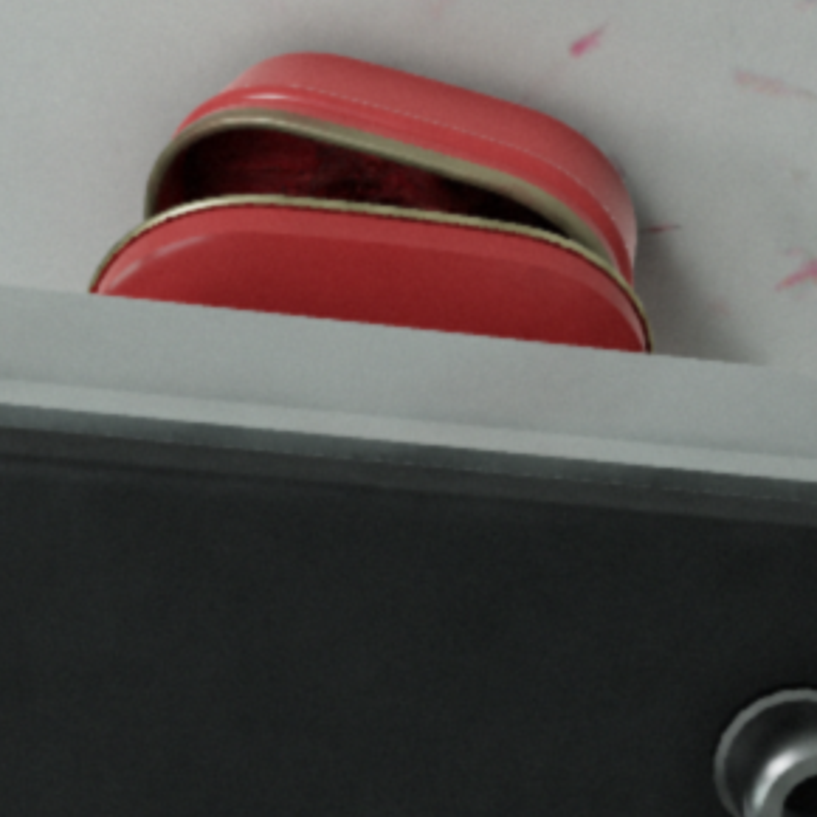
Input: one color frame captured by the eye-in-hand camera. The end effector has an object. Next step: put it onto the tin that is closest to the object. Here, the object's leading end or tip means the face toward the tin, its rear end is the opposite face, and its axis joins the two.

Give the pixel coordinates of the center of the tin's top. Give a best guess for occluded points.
[353, 444]
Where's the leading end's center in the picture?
[349, 530]
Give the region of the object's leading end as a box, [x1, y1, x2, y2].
[83, 196, 651, 748]
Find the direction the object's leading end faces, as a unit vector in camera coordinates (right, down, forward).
[-0.03, -0.63, 0.78]
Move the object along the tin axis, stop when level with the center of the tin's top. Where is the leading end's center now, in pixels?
[383, 453]
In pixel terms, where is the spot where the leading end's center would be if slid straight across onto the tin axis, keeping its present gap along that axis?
[317, 521]
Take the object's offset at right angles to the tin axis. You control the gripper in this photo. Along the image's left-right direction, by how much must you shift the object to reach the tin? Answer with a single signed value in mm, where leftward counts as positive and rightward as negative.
+5.7 mm
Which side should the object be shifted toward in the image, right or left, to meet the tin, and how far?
Left, 5.7 mm
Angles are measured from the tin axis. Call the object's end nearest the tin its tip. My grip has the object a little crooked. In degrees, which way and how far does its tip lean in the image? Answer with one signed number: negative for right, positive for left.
14.6°
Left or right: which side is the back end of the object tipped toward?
Right
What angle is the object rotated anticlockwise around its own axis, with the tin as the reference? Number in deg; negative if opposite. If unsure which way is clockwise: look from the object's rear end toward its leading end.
0.3
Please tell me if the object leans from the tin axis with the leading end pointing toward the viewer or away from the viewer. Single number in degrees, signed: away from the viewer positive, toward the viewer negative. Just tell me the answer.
6.8
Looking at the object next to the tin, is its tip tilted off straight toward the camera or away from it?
Its tip is tilted off away from the camera.
